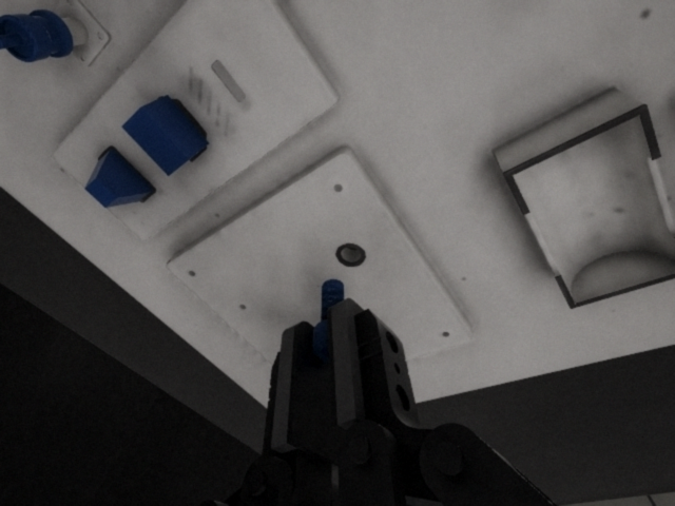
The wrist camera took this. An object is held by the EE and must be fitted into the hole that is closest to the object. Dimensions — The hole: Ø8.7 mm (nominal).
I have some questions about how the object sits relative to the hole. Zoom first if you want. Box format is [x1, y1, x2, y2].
[260, 200, 410, 350]
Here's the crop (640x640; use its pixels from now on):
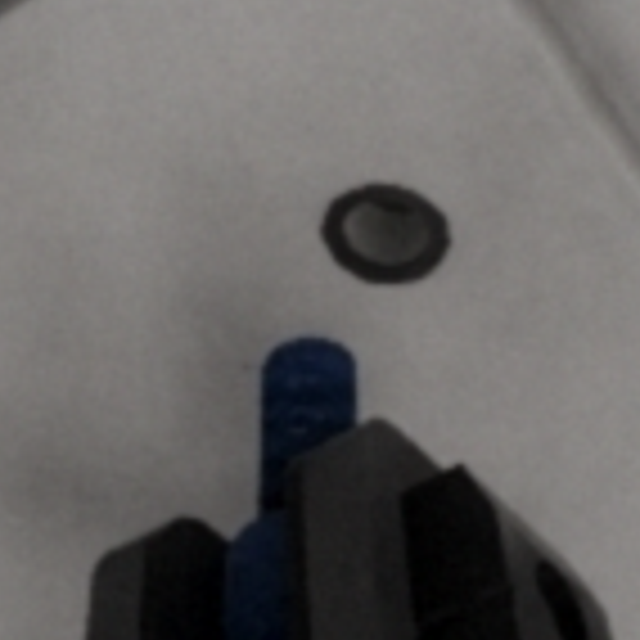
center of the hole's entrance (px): (385, 235)
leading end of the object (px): (309, 367)
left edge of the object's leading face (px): (261, 361)
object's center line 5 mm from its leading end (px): (309, 410)
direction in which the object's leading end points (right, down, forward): [-0.01, -0.64, 0.77]
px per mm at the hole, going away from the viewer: 7.9
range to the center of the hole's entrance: 16.1 cm
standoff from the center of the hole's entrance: 2.93 cm
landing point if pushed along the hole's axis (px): (362, 172)
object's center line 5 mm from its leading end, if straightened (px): (298, 407)
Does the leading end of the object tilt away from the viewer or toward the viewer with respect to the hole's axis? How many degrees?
1.4° toward
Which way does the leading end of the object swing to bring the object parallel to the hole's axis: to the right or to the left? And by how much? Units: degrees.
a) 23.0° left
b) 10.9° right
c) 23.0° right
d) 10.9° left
b
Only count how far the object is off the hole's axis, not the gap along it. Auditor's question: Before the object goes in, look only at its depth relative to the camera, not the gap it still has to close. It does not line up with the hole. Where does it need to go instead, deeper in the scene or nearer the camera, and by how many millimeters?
Deeper in the scene, 6.9 mm
